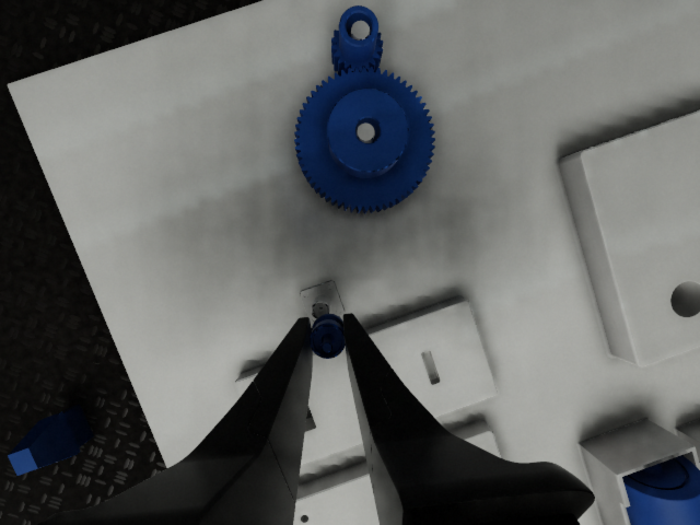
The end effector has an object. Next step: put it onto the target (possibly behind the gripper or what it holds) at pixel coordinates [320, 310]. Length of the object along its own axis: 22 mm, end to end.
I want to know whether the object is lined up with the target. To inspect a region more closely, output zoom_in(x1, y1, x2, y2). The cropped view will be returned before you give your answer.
zoom_in(280, 280, 390, 390)
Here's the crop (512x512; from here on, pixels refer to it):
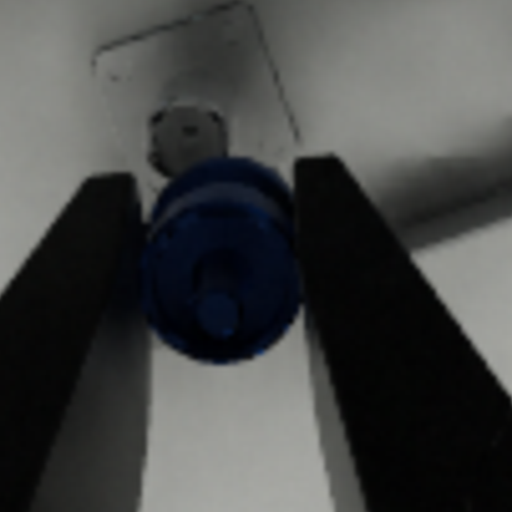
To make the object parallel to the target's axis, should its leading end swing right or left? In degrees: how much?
0 degrees
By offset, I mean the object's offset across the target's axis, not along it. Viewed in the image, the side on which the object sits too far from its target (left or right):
Right
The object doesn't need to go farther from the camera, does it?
No, it doesn't.
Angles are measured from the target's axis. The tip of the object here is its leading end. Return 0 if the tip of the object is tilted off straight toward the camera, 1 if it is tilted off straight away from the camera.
1
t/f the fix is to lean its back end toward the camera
false
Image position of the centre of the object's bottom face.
[227, 233]
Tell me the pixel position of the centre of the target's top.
[186, 140]
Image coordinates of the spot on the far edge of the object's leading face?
[211, 310]
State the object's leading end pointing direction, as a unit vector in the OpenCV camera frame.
[-0.05, -0.03, 1.00]
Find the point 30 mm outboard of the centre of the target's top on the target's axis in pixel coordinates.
[156, 242]
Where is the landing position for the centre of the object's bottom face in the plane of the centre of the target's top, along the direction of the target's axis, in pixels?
[227, 230]
